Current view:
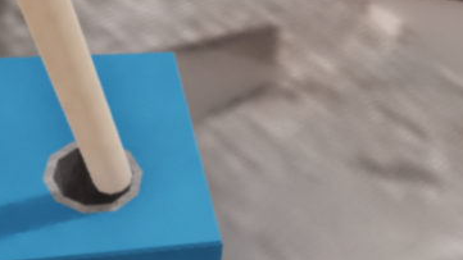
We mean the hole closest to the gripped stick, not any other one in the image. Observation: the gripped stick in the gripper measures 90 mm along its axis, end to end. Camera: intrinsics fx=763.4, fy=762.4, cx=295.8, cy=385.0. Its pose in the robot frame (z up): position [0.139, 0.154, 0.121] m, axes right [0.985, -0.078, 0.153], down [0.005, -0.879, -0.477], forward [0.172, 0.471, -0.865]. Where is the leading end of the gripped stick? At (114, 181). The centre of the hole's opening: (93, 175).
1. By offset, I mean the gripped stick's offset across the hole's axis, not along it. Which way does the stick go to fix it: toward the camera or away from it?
Away from the camera, 2.8 mm.

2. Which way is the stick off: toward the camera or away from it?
Toward the camera, 2.8 mm.

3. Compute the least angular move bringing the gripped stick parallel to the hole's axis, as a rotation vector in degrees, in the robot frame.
[2, 13, 0]

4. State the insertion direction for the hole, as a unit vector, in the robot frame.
[0.00, 0.00, -1.00]

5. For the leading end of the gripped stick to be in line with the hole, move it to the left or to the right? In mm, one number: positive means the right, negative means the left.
-2.5

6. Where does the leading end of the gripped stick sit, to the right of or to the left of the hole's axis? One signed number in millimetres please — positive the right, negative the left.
2.5

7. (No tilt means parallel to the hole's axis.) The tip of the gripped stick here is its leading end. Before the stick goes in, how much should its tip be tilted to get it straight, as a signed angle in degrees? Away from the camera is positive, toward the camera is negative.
+4°

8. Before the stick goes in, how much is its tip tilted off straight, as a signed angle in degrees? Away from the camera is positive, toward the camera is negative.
-4°

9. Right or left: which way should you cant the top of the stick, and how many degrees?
Right, 13 degrees

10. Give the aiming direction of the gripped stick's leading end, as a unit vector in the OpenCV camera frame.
[0.07, 0.50, 0.86]

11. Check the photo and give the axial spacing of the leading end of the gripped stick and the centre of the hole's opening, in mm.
1.7

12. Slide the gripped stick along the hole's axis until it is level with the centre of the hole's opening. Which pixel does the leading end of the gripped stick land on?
(114, 191)

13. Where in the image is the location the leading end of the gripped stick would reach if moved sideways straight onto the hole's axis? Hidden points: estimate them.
(92, 165)
